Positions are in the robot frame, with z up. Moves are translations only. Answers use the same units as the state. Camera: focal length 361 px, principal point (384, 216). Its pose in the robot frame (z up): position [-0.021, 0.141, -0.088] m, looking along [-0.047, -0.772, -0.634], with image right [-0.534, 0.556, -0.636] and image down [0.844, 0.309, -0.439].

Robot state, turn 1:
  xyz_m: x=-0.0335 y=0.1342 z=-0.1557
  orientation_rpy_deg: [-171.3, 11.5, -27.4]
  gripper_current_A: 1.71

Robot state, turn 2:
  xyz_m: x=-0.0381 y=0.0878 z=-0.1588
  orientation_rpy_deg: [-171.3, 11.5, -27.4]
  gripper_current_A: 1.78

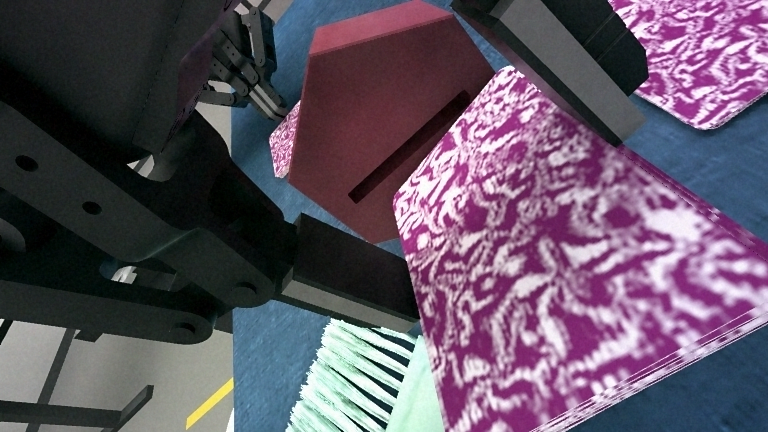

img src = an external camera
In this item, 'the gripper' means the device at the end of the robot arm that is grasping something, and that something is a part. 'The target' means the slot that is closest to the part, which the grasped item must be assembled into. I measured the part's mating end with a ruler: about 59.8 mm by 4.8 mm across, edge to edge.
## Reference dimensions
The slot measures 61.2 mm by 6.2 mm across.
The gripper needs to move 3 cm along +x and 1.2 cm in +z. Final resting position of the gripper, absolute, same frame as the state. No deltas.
x=-0.0081 y=0.0878 z=-0.1468
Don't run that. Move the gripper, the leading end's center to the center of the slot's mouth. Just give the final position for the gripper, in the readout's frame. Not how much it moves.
x=-0.0322 y=0.0675 z=-0.1618
